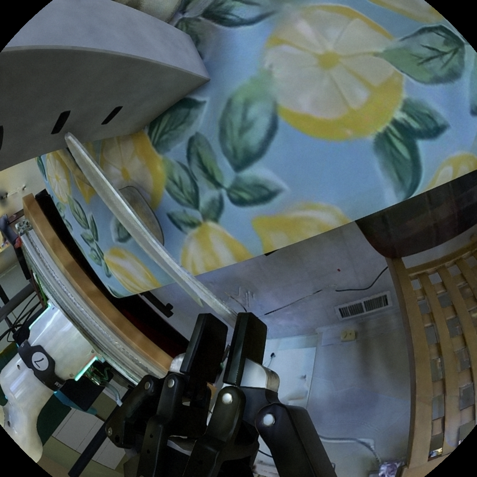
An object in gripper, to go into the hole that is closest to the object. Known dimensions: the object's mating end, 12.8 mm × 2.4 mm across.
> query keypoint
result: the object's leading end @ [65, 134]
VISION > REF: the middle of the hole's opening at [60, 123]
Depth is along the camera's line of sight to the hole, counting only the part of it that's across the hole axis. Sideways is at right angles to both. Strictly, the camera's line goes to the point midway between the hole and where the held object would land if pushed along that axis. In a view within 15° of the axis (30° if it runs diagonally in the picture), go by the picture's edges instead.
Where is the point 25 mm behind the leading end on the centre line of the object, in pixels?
[95, 175]
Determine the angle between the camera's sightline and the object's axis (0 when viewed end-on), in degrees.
63.1
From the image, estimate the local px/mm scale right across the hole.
2.4
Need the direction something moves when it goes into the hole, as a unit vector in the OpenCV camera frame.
[-0.38, -0.86, -0.34]
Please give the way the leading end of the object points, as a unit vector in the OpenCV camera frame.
[-0.55, -0.72, -0.43]
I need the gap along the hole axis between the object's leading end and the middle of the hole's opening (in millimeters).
3
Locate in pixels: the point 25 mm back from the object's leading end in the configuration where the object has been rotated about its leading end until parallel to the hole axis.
[83, 183]
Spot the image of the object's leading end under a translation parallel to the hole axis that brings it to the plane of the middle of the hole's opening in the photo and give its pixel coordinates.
[64, 129]
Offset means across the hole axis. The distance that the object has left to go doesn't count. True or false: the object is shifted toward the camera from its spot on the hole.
False
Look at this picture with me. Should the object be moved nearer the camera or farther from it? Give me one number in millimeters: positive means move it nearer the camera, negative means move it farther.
+7 mm
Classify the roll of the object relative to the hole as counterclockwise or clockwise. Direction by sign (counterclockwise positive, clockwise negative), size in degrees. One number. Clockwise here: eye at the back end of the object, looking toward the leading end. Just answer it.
+8.4
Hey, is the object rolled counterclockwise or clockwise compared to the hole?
counterclockwise
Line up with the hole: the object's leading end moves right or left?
left
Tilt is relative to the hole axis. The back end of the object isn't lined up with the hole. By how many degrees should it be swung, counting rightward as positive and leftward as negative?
-13.7°
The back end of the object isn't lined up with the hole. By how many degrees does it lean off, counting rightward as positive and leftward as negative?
+13.7°
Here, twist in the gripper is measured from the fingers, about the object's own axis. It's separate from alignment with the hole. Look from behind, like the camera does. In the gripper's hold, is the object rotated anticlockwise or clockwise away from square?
It's rotated anticlockwise by 8.6 degrees.
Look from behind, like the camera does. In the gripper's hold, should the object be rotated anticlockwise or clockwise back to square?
It should be rotated clockwise by 8.6 degrees.
